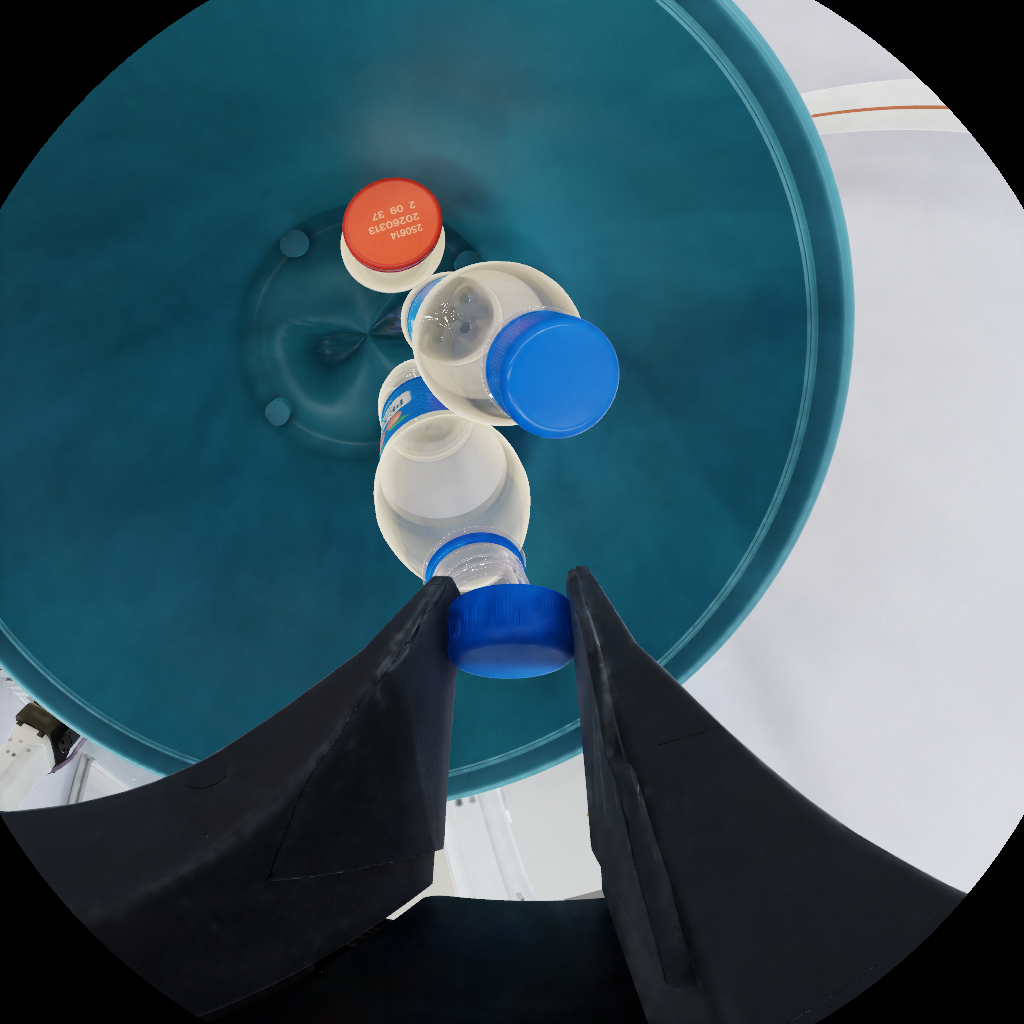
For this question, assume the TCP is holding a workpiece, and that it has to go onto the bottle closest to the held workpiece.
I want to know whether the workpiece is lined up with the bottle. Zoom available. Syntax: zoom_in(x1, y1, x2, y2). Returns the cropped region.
zoom_in(340, 440, 610, 710)
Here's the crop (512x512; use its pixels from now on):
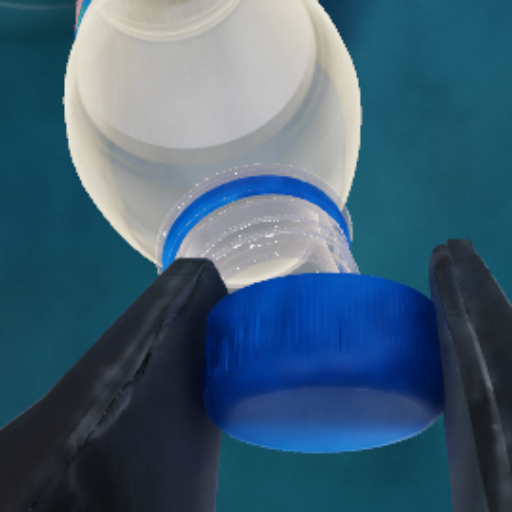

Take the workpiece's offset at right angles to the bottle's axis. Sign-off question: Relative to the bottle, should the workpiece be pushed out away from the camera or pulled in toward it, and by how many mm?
Out away from the camera, 6.7 mm

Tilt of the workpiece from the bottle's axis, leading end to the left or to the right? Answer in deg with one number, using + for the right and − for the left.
17

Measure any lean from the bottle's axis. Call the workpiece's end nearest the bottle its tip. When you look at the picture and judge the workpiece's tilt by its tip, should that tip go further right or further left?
The tip should go further left.

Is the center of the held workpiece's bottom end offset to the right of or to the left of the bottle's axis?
Right

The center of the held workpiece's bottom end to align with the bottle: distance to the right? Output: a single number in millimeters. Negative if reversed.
-5.3

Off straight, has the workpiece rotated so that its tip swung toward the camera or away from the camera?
Toward the camera
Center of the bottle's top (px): [277, 316]
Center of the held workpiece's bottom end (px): [323, 329]
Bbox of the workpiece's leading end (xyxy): [206, 271, 440, 373]
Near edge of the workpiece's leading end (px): [295, 273]
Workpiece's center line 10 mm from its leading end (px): [325, 401]
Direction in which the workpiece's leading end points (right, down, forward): [-0.02, -0.77, 0.64]
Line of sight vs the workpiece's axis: 64°
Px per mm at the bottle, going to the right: 6.8
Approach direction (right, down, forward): [-0.27, -0.51, 0.82]
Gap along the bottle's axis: 11.4 mm
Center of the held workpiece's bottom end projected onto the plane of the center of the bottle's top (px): [301, 273]
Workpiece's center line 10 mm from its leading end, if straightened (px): [345, 385]
